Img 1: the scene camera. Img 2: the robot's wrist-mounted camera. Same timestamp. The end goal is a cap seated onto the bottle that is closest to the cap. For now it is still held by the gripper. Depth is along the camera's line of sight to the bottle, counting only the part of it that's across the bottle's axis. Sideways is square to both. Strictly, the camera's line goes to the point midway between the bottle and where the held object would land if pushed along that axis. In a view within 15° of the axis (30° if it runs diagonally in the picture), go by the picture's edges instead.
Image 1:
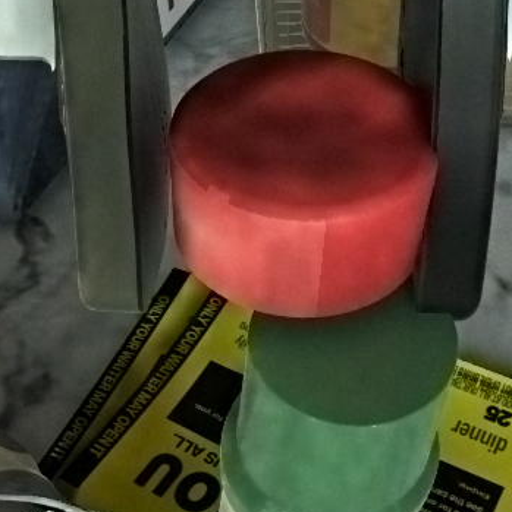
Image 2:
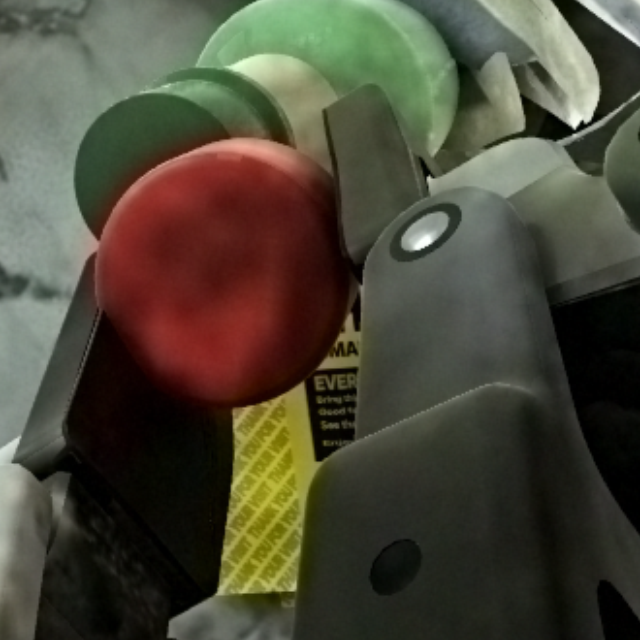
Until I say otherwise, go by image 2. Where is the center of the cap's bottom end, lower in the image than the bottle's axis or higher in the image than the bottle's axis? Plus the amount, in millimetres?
Lower, 7.1 mm
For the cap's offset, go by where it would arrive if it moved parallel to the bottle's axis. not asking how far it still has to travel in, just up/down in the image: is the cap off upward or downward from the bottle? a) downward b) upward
a
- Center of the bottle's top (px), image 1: [354, 335]
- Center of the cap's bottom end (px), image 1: [300, 222]
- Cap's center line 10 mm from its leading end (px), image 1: [304, 146]
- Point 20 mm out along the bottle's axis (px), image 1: [377, 175]
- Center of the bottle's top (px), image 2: [156, 182]
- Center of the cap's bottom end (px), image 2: [246, 252]
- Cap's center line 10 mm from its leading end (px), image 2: [224, 275]
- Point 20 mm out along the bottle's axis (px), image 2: [91, 215]
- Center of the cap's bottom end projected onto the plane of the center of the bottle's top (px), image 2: [252, 246]
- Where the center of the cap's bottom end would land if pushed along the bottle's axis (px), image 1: [298, 242]
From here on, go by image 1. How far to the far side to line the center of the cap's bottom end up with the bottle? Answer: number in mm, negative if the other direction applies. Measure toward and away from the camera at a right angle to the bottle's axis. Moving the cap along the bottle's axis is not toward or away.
-11.6
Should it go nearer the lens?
Yes
